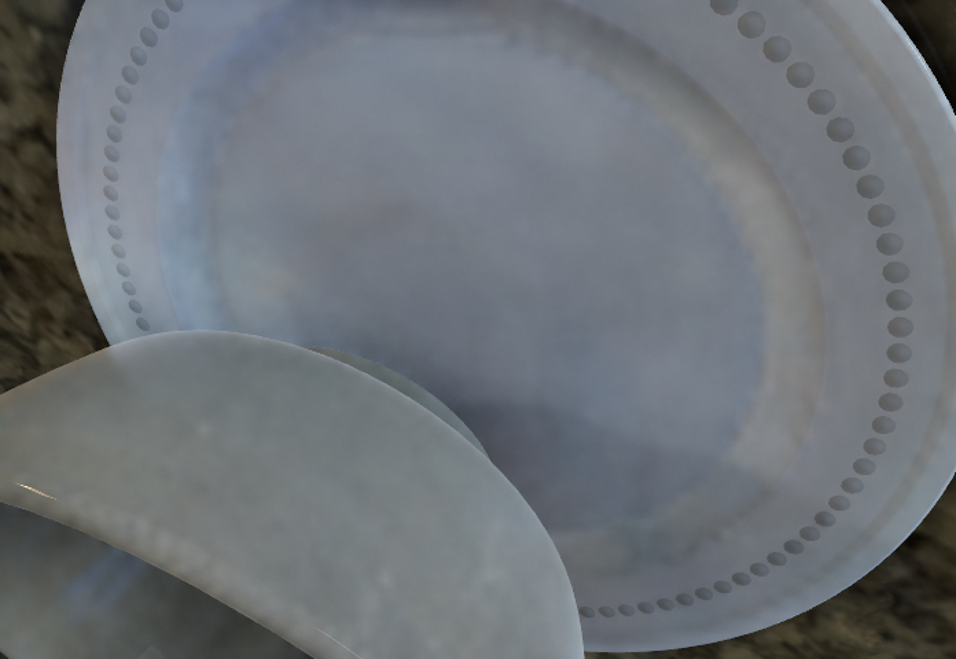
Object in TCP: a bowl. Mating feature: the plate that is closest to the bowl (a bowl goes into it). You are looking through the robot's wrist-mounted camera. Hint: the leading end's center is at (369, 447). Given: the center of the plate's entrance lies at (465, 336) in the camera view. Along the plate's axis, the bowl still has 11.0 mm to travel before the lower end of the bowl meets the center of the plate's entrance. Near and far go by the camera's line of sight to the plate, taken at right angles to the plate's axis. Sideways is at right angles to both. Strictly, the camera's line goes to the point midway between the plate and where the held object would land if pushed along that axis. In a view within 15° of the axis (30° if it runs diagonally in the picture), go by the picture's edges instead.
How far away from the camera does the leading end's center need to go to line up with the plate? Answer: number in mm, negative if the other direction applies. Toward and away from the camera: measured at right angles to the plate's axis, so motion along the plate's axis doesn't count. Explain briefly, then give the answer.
Leading end at (369, 447), plate at (465, 336)
Gap along the axis ≈ 11.0 mm
Pushed straight in, it lands at (389, 416)
Its miss has a component of 108.3 px further from the camera
Scale that way ≈ 3.36 px/mm
Offset = 108.3 / 3.36 = 32.2 mm
=> -32.2
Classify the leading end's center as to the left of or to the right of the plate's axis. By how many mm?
left, 4.4 mm
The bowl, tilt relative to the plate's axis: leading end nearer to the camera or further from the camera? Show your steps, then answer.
Leading end at (369, 447)
50 mm back along its center line: (244, 654)
If it were straight, that would be at (246, 634)
The difference has a component of 22.8 px further from the camera
At about 2.68 px/mm, that's 22.8 / 2.68 = 8.5 mm
Its tail end leans asin(8.5 / 50) = 10° that way, so its leading end points nearer to the camera
=> nearer
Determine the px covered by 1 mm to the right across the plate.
5.0
